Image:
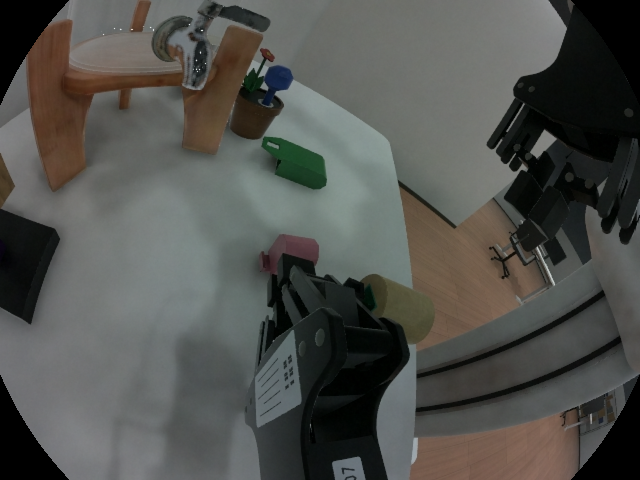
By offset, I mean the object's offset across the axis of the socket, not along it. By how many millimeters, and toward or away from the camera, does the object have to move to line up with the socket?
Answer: 4.5 mm toward the camera.
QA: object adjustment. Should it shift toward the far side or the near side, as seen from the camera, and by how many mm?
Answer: Near side, 4.5 mm
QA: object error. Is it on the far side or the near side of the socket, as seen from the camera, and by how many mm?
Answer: Far side, 4.5 mm
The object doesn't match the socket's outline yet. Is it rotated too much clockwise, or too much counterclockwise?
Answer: It's rotated too much clockwise.
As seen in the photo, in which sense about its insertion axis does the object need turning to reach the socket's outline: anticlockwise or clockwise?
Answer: anticlockwise
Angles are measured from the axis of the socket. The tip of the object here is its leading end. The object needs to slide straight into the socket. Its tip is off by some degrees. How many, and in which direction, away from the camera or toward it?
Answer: 8 degrees, toward the camera.
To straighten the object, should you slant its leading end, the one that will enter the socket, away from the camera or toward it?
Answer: away
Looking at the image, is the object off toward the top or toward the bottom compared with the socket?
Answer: It's off toward the top of the image.
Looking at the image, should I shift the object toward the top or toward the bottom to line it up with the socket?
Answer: Shift it toward the bottom of the image.
